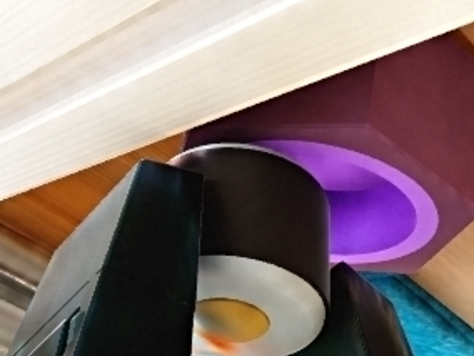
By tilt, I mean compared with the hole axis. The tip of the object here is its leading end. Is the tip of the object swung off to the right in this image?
No.
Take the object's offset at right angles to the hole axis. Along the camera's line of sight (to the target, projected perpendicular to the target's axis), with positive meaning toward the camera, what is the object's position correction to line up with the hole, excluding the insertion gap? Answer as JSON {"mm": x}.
{"mm": -6}
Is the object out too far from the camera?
No
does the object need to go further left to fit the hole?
no
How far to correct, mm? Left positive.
-14 mm
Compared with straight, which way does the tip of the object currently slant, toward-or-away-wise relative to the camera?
Away from the camera
